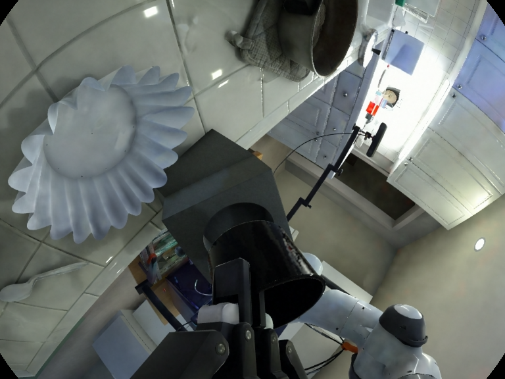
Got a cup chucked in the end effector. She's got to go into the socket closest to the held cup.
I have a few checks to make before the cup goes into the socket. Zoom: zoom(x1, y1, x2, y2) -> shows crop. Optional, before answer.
zoom(130, 150, 350, 370)
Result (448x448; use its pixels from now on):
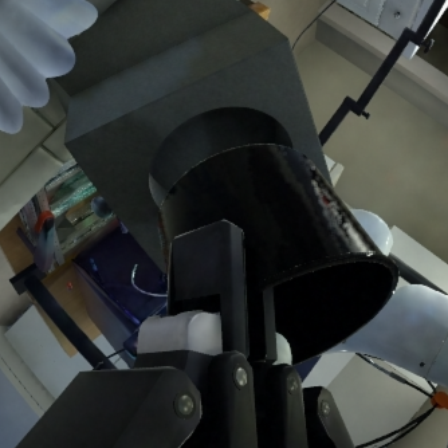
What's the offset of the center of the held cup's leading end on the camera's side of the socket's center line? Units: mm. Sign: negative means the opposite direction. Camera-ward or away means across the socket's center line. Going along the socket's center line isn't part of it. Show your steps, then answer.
Leading end at (240, 206), socket at (224, 173)
Gap along the axis ≈ 33.7 mm
Pushed straight in, it lands at (219, 161)
Its miss has a component of 12.7 px closer to the camera
Scale that way ≈ 1.6 px/mm
Offset = 12.7 / 1.6 = 7.9 mm
So: 7.9
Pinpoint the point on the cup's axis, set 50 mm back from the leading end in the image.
(285, 305)
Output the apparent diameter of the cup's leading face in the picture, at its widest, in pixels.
163 px
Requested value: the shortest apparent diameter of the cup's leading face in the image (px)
105 px
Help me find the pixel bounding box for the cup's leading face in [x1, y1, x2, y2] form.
[158, 141, 314, 257]
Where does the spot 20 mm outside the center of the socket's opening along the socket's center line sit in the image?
(235, 199)
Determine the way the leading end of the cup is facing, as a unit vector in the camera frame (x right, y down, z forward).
[-0.32, -0.48, 0.81]
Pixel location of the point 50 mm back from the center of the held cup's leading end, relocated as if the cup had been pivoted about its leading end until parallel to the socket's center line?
(284, 298)
